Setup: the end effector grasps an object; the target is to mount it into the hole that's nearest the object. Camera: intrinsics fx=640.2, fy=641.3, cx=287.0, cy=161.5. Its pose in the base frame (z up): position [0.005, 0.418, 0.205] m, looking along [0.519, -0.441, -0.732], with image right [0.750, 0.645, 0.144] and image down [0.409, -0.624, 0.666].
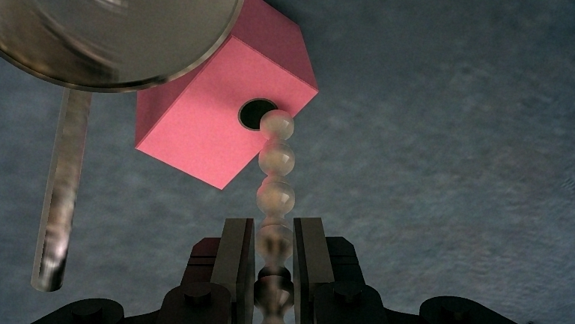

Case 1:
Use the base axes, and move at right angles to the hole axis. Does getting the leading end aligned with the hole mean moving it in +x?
no

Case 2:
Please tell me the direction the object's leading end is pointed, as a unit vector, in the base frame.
[0.10, 0.11, -0.99]

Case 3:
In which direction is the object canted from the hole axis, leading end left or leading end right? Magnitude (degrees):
right, 8 degrees

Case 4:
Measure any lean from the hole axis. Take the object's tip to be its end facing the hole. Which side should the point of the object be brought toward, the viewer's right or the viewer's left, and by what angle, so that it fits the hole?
The viewer's left, 8°

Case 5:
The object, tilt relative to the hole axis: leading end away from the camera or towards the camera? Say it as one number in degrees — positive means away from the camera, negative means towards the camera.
0

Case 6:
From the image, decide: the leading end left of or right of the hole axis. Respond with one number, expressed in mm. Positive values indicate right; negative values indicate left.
5.6

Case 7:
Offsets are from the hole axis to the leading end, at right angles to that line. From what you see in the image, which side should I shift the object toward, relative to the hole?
The left

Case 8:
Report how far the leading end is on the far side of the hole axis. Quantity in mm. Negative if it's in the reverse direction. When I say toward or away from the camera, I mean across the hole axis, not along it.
1.2

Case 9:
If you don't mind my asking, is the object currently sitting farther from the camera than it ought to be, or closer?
farther

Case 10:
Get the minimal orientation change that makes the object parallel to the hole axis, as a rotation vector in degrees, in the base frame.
[-6, 6, 0]

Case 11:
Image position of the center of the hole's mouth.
(258, 114)

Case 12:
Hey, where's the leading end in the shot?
(277, 121)

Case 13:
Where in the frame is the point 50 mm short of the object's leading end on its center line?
(274, 242)

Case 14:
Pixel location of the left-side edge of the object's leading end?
(260, 123)

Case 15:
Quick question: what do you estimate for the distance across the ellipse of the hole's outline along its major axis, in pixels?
37 px

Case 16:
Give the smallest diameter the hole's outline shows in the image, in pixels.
29 px

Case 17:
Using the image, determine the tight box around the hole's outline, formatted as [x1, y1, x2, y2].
[240, 99, 276, 129]

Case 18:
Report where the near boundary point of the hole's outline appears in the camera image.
(255, 100)

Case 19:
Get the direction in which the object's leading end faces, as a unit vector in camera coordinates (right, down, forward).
[0.00, -0.69, 0.72]

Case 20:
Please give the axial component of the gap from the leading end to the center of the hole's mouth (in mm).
3.6 mm

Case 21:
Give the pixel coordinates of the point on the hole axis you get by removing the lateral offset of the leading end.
(259, 121)

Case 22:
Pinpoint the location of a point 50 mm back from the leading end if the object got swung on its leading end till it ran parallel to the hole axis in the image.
(301, 238)

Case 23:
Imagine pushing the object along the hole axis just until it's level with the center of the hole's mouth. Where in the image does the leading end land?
(275, 114)
